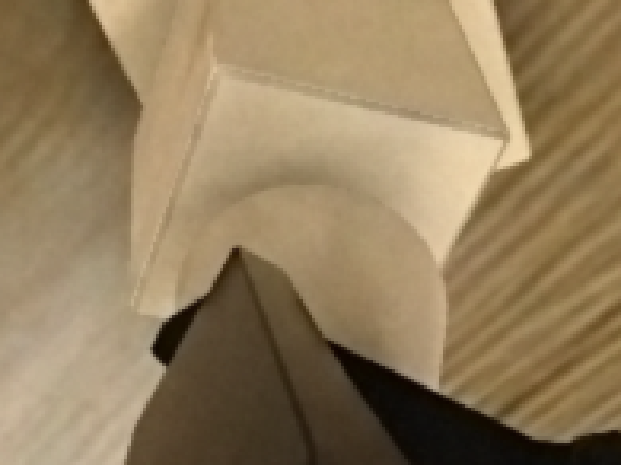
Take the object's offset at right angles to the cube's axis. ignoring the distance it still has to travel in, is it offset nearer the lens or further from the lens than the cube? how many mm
further from the lens, 0.7 mm
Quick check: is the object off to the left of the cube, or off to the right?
It's off to the left.
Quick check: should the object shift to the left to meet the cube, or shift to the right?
It should shift to the right.
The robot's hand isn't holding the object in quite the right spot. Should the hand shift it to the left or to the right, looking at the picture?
It should shift it to the right.
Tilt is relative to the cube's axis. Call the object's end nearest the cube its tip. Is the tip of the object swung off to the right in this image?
Yes.
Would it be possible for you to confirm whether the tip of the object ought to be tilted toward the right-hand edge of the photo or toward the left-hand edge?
It ought to be tilted toward the left-hand edge.
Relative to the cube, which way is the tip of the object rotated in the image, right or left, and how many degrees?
Right, 5 degrees
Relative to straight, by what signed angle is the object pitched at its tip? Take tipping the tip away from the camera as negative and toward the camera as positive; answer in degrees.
-19°
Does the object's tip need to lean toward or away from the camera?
It needs to lean toward the camera.
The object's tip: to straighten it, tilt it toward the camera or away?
Toward, by 19°.
